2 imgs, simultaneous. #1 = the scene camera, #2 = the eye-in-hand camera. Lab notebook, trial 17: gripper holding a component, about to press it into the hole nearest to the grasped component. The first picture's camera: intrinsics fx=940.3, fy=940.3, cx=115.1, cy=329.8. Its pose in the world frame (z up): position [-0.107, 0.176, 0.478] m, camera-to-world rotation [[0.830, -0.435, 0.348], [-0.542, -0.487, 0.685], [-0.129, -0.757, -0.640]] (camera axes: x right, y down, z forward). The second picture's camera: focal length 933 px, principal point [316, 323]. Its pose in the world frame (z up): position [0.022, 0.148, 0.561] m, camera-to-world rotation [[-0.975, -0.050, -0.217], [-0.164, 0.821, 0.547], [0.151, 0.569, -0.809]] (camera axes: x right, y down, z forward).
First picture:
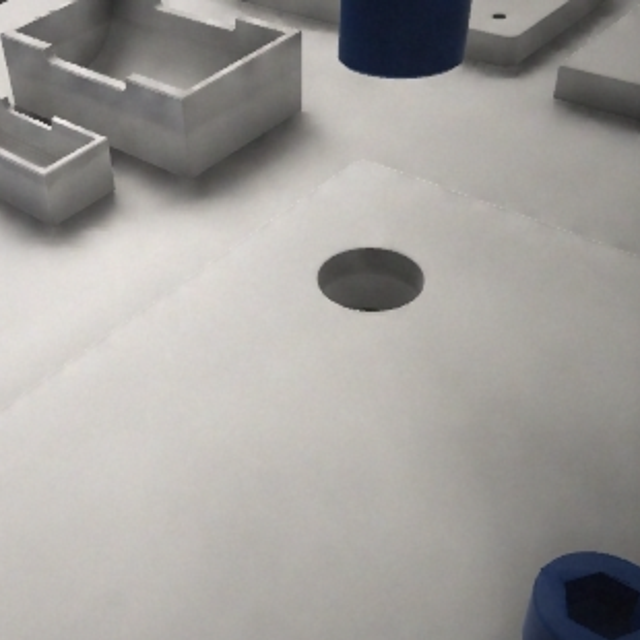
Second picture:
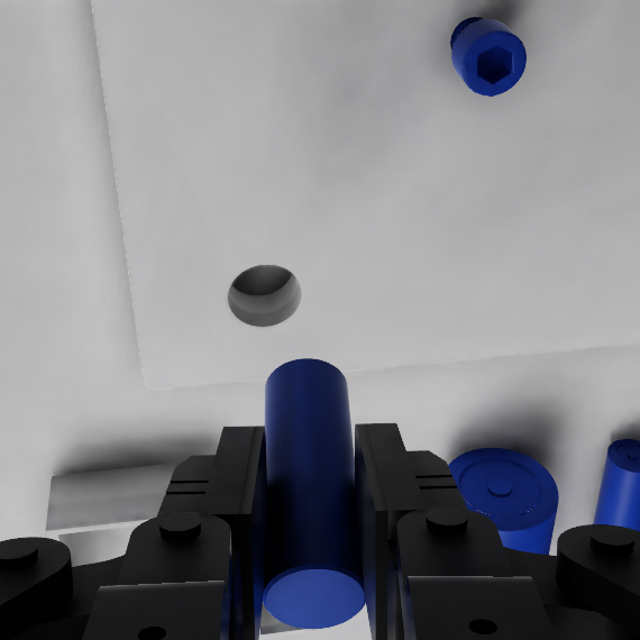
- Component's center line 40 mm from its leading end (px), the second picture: [313, 553]
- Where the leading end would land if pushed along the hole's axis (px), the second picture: [280, 276]
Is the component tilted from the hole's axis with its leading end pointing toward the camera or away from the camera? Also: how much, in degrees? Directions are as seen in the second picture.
Toward, 2 degrees
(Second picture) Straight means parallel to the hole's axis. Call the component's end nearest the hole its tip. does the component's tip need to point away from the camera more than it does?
yes
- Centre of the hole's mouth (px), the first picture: [370, 278]
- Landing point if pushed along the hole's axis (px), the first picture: [383, 301]
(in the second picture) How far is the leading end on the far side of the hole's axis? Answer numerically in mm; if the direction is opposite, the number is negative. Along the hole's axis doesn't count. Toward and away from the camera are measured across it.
-4.6
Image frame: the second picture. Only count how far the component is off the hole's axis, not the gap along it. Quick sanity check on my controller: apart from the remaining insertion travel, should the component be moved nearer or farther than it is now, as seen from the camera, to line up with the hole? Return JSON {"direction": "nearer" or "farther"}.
{"direction": "farther"}
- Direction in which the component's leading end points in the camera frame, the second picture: [-0.04, -0.61, 0.79]
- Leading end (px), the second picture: [306, 388]
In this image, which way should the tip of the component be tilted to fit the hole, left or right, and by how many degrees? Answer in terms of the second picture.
Left, 7 degrees
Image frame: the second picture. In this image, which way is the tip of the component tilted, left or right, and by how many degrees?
Right, 7 degrees
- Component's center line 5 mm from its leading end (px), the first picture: [403, 21]
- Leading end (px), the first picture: [399, 59]
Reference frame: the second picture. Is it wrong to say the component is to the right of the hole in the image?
No
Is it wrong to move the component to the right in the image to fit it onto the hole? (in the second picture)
Yes
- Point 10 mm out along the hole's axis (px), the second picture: [269, 320]
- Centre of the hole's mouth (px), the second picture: [265, 296]
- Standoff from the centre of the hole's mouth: 41.6 mm
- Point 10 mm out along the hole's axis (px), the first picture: [373, 228]
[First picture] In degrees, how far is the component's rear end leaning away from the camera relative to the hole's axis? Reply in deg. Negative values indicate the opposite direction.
7
